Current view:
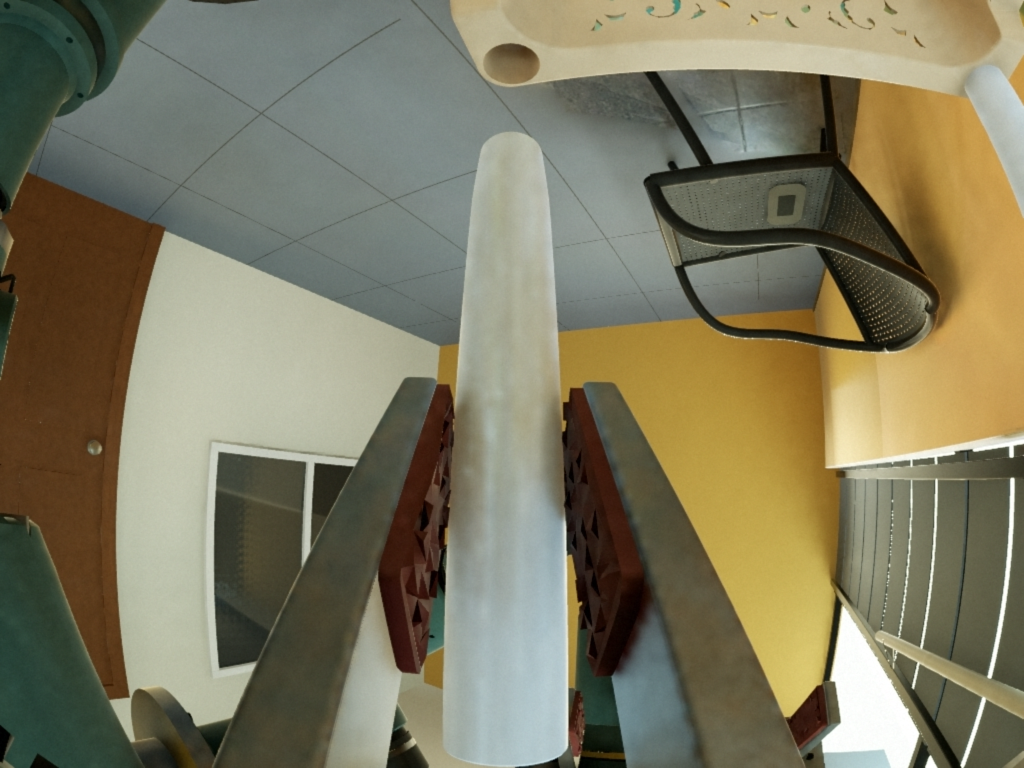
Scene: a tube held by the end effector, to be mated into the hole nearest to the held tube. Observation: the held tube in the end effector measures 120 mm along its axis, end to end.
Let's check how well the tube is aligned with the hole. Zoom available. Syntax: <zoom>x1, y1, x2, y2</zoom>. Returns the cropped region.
<zoom>260, 0, 780, 520</zoom>
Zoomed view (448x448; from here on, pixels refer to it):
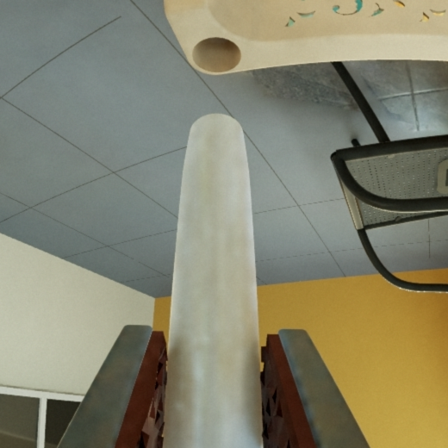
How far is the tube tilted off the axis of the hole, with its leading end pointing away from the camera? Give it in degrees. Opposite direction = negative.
15
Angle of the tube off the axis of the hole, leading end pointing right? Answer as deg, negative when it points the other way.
-1
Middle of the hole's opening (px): (216, 55)
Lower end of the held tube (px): (216, 134)
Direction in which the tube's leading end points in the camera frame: [0.01, -0.90, 0.43]
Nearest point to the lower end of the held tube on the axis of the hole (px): (210, 133)
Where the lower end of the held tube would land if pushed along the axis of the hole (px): (221, 56)
